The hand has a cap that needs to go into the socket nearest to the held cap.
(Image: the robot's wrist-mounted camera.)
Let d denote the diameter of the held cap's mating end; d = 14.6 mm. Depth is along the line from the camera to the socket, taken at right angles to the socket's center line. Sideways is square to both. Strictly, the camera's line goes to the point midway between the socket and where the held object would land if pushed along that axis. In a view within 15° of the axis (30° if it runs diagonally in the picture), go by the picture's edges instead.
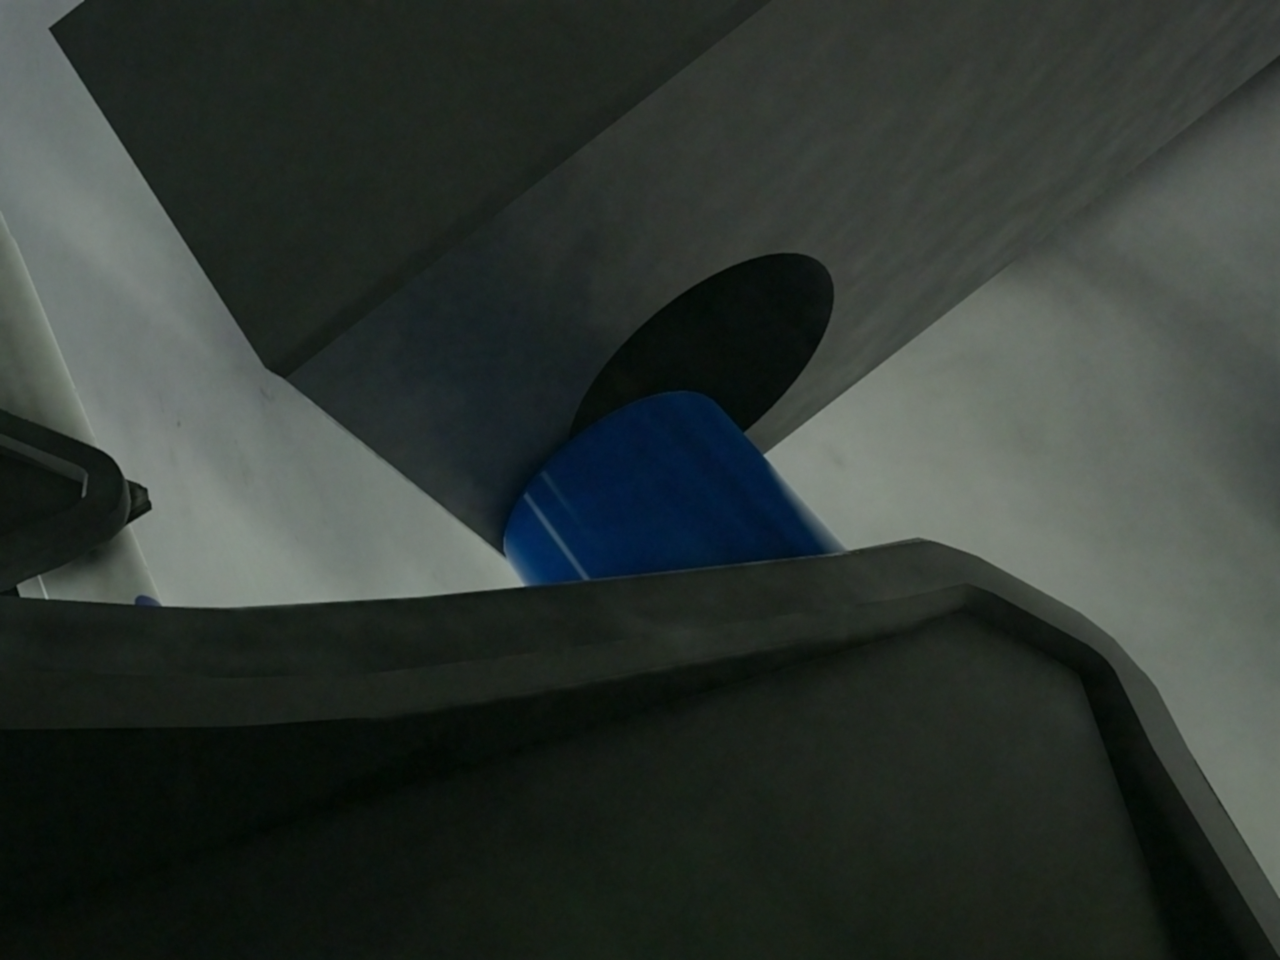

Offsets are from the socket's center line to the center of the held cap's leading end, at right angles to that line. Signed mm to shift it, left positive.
-7 mm
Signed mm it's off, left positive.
7 mm
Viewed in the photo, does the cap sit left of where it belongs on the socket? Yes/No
Yes
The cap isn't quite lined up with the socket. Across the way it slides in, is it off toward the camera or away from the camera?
away
